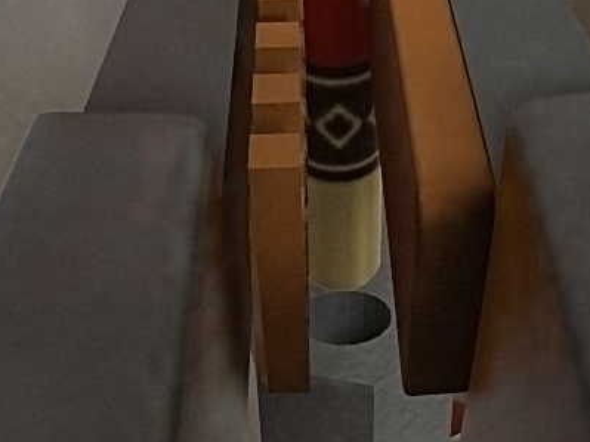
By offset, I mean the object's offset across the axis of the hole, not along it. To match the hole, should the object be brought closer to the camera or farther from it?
Farther

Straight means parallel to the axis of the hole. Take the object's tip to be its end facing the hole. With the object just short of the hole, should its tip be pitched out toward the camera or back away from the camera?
Out toward the camera

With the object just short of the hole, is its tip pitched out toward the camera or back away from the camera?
Back away from the camera
